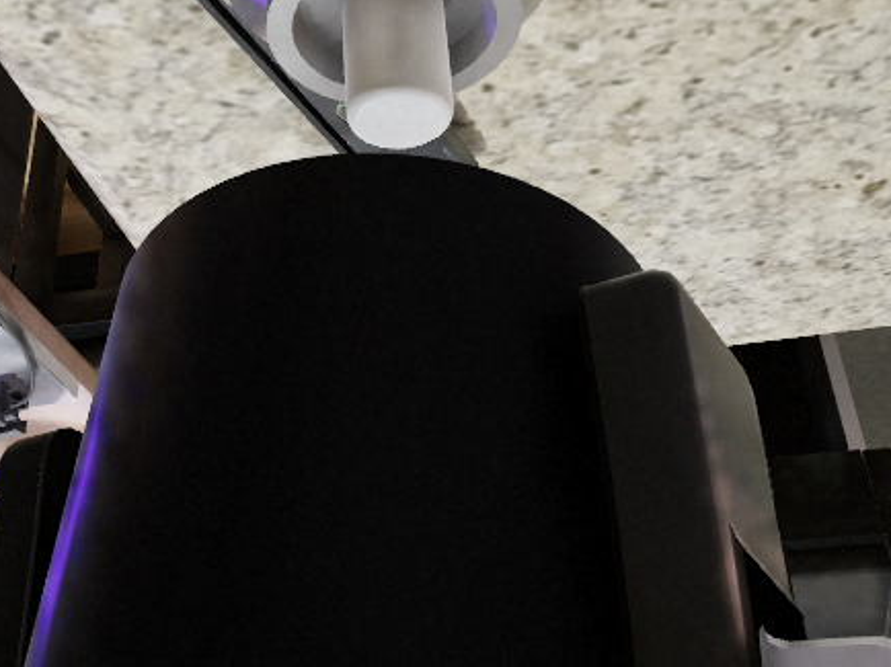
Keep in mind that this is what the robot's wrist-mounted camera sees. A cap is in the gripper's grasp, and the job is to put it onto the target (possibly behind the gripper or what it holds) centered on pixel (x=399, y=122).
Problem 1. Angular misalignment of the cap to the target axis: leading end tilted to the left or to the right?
Right
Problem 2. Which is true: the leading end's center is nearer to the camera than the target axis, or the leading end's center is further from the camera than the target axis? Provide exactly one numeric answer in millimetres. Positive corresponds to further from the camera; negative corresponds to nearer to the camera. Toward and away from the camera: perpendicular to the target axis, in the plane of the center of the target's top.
-4.7
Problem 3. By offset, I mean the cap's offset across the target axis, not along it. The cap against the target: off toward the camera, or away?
toward the camera
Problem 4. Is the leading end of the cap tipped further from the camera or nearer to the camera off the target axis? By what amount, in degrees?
Further, 10 degrees
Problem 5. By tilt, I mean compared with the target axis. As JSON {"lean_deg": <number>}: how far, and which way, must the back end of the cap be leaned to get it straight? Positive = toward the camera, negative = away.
{"lean_deg": -10}
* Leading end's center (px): [385, 346]
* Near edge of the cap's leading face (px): [376, 149]
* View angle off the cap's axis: 52 degrees
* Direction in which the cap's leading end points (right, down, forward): [0.10, -0.70, 0.71]
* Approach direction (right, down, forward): [0.00, -0.82, 0.58]
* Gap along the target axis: 30.2 mm
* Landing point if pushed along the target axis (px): [372, 97]
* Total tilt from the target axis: 12 degrees
